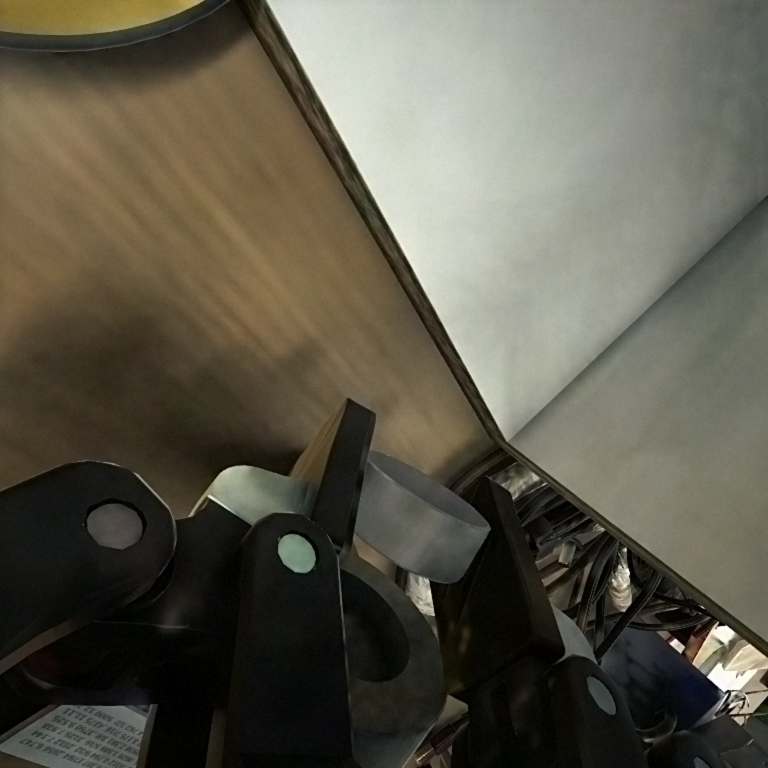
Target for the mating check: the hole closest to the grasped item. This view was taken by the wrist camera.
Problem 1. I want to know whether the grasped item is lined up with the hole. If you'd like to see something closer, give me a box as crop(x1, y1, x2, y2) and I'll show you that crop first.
crop(210, 440, 490, 720)
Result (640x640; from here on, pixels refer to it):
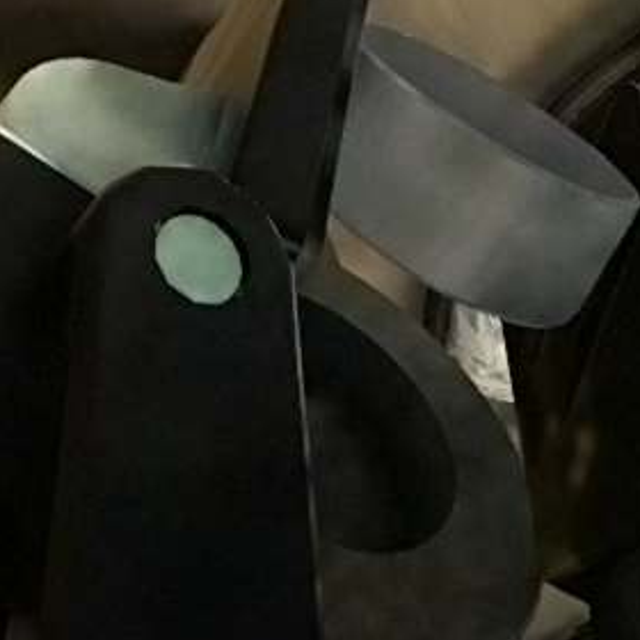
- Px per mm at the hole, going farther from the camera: 6.9
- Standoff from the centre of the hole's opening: 18.6 mm
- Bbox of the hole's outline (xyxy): [160, 280, 456, 552]
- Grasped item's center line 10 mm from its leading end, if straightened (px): (487, 128)

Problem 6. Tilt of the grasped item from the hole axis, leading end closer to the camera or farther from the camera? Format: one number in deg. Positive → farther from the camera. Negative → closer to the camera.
-7

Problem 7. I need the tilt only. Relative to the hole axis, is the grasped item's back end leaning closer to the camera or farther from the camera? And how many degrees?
Farther, 7 deg

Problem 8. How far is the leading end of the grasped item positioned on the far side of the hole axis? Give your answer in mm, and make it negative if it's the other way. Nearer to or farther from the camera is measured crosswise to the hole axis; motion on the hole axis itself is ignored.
0.3
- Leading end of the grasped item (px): (424, 225)
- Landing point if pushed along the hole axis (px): (312, 398)
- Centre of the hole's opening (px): (312, 400)
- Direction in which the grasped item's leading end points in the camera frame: [-0.50, 0.87, 0.03]
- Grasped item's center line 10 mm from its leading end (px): (484, 122)
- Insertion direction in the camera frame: [-0.51, 0.85, 0.15]
